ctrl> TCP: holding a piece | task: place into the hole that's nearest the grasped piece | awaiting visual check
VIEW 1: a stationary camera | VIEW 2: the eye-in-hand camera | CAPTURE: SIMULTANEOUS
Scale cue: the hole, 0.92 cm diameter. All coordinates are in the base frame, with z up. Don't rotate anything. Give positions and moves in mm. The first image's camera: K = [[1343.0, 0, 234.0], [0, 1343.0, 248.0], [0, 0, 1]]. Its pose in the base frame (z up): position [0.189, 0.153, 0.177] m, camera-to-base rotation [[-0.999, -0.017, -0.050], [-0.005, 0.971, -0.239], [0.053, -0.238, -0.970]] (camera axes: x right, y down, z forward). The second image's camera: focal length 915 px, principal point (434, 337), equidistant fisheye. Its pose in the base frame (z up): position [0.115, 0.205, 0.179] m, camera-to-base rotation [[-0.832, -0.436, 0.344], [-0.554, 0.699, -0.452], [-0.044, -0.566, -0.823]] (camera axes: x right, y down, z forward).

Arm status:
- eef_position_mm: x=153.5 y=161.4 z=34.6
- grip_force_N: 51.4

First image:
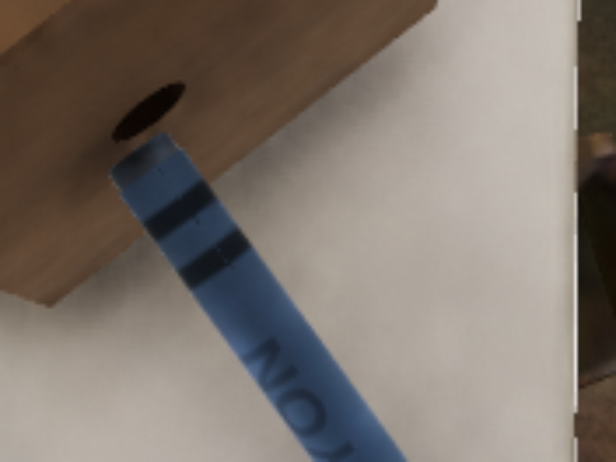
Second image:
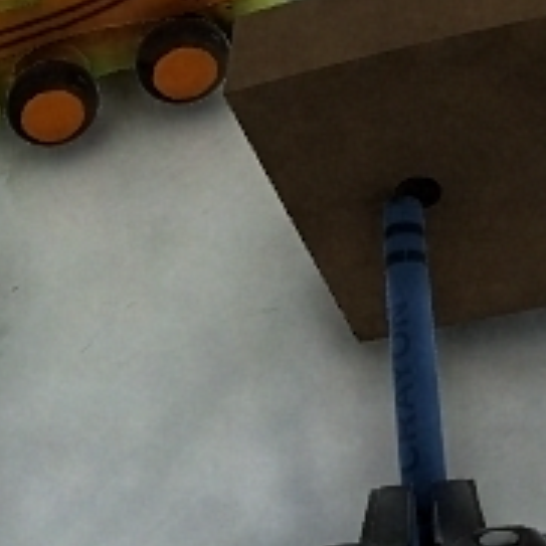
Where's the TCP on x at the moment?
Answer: 153.5 mm
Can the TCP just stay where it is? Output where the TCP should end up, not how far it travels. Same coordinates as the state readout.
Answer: x=153.5 y=161.4 z=34.6
